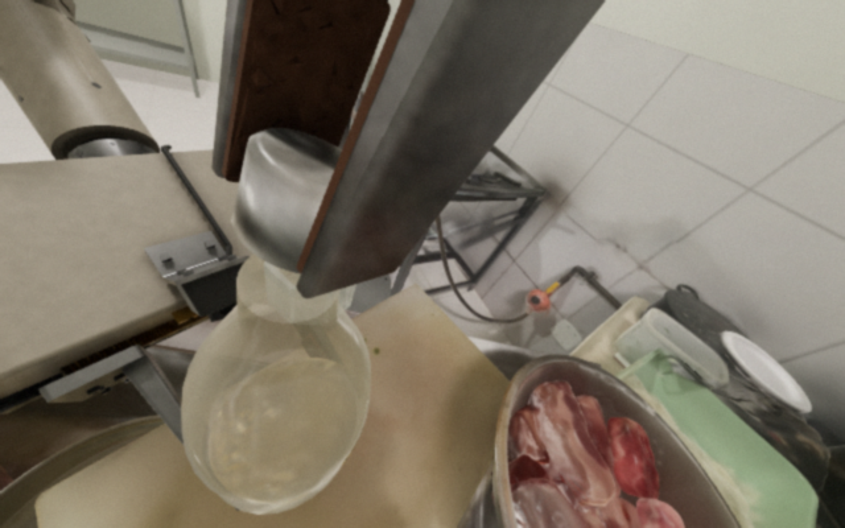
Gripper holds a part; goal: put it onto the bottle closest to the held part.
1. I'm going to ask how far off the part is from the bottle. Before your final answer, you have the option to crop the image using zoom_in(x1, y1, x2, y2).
zoom_in(170, 150, 360, 340)
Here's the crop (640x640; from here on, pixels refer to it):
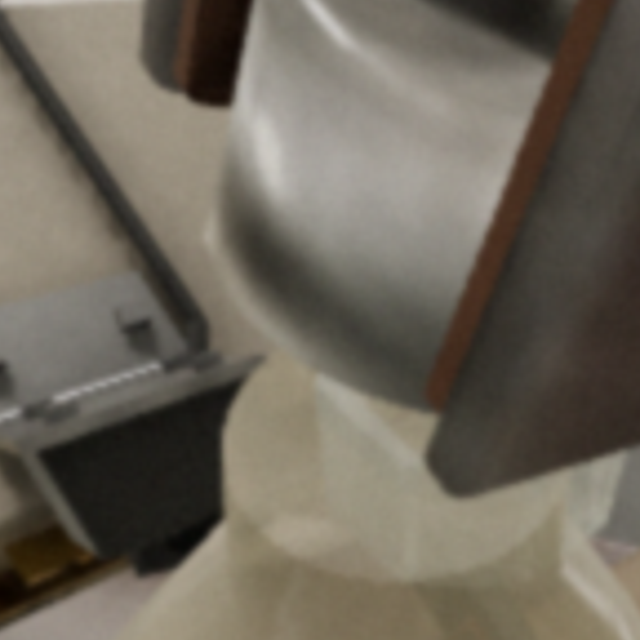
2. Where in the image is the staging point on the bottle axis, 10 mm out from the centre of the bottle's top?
(499, 260)
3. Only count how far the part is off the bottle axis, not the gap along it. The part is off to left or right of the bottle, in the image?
Left
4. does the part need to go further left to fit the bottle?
no
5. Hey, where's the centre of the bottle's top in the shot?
(491, 354)
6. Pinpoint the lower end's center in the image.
(449, 277)
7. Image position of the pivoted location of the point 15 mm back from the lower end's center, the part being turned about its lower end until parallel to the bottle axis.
(454, 104)
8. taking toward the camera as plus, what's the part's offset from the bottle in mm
-2.5 mm
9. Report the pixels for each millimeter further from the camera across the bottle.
8.9
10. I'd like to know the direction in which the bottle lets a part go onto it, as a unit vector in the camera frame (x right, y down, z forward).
[-0.34, 0.67, 0.66]
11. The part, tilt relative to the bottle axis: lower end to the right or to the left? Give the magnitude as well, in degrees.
14 degrees left
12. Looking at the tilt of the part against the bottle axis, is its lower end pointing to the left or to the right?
left
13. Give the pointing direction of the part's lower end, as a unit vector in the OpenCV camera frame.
[-0.53, 0.69, 0.49]
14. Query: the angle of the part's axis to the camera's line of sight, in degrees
54
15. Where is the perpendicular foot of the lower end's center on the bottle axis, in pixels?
(496, 303)
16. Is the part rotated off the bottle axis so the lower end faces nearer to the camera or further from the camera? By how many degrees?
5 degrees nearer
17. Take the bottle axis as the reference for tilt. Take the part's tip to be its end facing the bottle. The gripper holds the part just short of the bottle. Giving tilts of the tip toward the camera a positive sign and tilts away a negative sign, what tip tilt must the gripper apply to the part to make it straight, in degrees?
-5°
